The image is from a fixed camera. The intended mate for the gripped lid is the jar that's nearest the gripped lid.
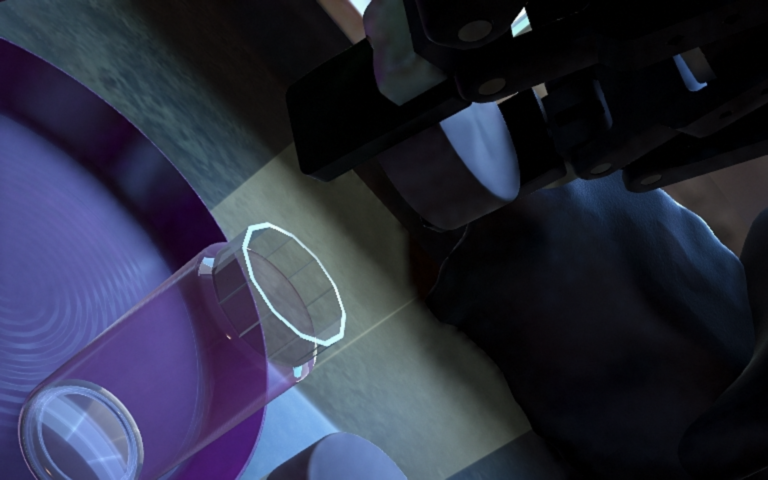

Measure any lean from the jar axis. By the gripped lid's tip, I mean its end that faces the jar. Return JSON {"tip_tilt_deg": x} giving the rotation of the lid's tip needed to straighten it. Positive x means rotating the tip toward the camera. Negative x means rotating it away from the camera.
{"tip_tilt_deg": 7}

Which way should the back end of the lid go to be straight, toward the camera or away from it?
Away from the camera, by 7°.

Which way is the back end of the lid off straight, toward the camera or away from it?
Toward the camera, by 7°.

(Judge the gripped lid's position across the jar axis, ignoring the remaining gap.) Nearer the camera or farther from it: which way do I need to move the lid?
Farther from it.

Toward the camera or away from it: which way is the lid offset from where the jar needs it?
Toward

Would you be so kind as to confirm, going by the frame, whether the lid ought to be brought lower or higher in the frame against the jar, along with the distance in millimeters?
Lower, 9.4 mm

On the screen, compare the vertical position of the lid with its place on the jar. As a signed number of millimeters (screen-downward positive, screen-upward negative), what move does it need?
+9.4 mm

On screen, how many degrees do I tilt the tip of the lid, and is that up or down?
9°, down
